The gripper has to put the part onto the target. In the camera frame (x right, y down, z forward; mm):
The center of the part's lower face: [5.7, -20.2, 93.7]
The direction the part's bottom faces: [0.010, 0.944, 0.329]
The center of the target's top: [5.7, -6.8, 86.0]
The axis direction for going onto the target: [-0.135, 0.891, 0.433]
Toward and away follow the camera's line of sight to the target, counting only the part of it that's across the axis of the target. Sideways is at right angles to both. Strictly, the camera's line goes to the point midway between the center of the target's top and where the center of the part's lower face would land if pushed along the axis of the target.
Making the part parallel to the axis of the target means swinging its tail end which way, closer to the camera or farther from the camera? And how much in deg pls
Closer, 6 degrees
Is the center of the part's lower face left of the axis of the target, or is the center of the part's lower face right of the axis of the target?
Left
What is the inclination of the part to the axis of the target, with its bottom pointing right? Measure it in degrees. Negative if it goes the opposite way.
+9
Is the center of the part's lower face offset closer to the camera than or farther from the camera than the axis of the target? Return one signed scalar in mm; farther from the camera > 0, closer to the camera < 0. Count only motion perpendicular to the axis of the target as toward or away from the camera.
+12.6
